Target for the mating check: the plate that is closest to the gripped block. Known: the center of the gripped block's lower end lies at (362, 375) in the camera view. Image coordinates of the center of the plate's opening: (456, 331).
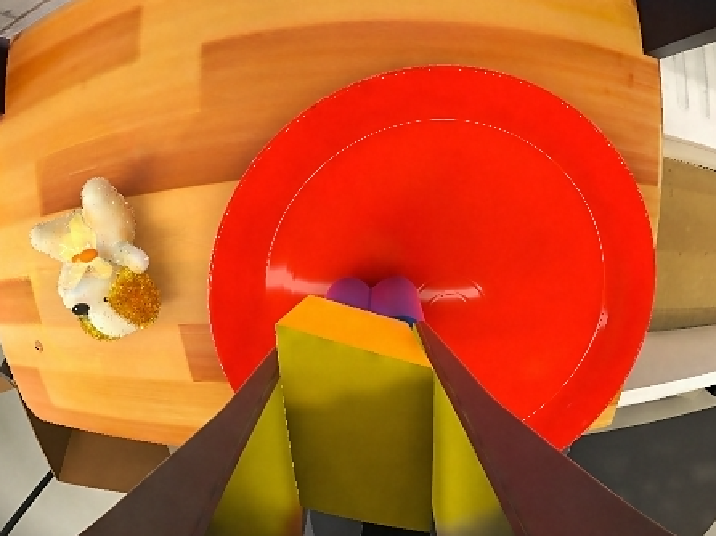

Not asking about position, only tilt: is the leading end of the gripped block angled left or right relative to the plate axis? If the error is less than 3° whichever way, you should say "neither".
Left

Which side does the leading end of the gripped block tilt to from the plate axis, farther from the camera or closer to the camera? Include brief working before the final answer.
If it were straight, the gripped block would be seen about 32° from end-on
It's seen about 20° from end-on
Its rear end leans 32 - 20 = 12° closer to the camera, so its leading end points farther from the camera
Answer: Farther
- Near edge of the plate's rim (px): (401, 74)
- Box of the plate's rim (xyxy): [212, 70, 652, 493]
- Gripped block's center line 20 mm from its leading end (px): (361, 403)
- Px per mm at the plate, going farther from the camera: 2.5
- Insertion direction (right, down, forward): [-0.01, -0.34, 0.94]
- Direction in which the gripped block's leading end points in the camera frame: [-0.03, -0.13, 0.99]
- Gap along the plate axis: 27.6 mm
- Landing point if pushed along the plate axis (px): (364, 333)
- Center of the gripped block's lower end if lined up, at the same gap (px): (475, 370)
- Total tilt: 13°
